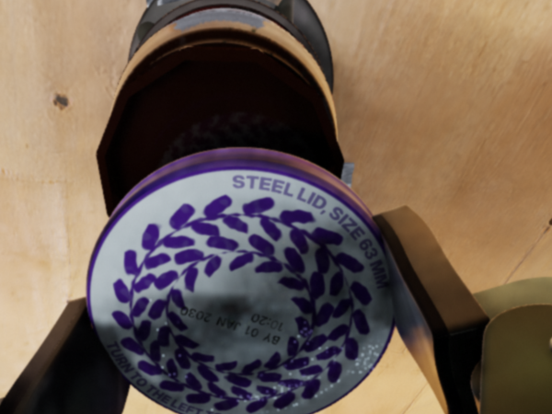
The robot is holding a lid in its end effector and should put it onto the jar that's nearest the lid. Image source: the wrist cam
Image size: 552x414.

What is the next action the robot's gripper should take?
Tilt the lid's rear end 3 degrees right and 6 degrees to the far side, pivoting on its leading end. Shift the lid 6 mm left and 18 mm to the near side. Then push it straight on.
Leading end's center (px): (241, 299)
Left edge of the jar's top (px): (97, 185)
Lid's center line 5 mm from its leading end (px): (240, 311)
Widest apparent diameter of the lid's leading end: 295 px
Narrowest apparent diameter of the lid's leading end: 255 px
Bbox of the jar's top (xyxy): [95, 48, 341, 286]
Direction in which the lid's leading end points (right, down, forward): [0.05, -0.51, 0.86]
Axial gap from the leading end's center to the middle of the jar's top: 21 mm
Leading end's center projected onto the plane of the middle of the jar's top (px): (240, 252)
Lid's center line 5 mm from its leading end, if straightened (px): (241, 313)
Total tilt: 6 degrees
